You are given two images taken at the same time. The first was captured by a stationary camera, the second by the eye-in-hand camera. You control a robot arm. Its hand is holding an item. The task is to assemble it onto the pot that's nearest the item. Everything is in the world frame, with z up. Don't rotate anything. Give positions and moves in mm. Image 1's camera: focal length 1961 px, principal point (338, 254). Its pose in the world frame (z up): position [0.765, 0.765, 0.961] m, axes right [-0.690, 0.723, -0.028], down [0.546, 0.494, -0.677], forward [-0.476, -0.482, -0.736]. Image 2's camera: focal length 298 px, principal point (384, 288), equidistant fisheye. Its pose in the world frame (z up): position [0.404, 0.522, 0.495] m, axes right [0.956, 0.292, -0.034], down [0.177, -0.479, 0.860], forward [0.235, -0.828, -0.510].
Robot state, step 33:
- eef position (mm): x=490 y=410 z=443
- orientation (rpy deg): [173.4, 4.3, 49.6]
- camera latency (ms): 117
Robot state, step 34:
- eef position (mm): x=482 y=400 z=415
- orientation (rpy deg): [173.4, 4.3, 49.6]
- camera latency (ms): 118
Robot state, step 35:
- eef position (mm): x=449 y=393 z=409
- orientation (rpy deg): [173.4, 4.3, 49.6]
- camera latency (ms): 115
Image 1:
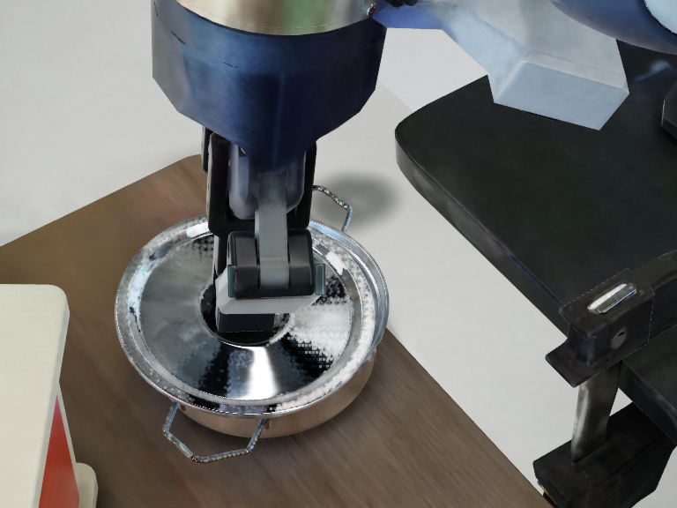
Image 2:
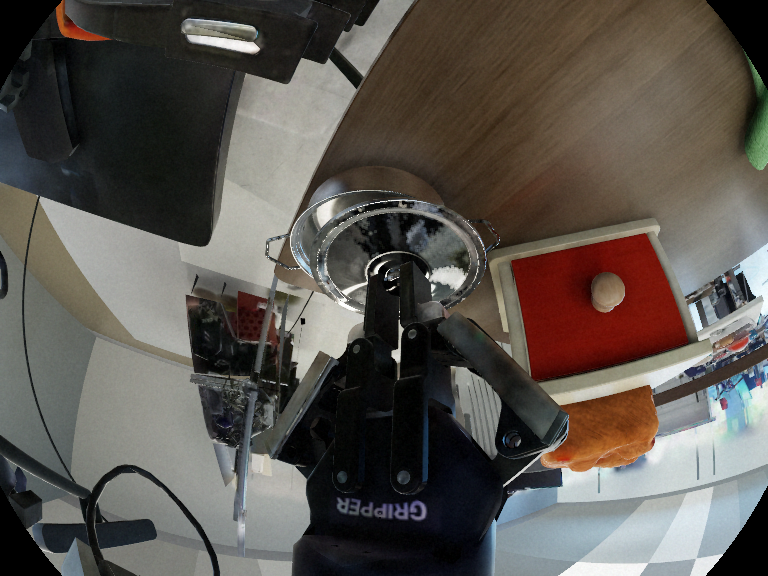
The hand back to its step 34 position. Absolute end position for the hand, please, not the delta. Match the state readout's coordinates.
x=482 y=400 z=415
